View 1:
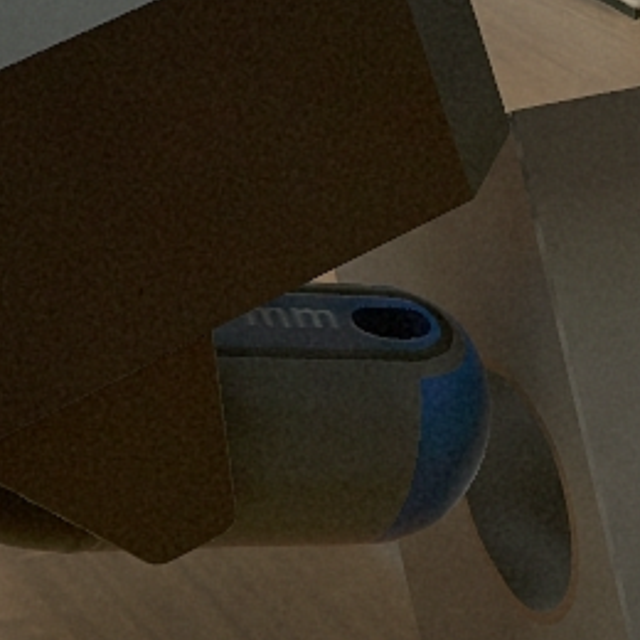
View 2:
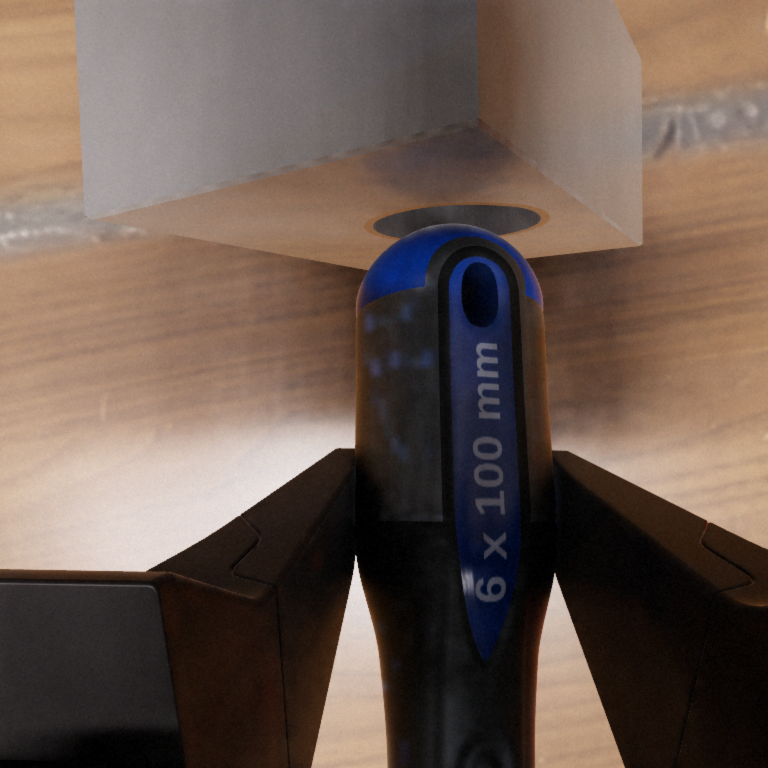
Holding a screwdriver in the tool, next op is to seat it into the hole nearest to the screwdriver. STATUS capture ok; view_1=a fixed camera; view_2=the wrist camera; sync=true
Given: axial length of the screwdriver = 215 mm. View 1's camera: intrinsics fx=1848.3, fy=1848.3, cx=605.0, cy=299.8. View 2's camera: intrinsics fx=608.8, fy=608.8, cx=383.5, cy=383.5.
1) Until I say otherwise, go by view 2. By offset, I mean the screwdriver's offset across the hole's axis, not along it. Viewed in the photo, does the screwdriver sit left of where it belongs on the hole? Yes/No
Yes
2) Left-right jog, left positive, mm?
-1.9 mm
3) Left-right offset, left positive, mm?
1.9 mm
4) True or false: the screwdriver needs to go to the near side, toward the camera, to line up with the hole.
False
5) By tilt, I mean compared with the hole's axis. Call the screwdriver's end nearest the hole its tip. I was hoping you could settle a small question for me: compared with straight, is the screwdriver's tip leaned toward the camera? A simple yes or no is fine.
No
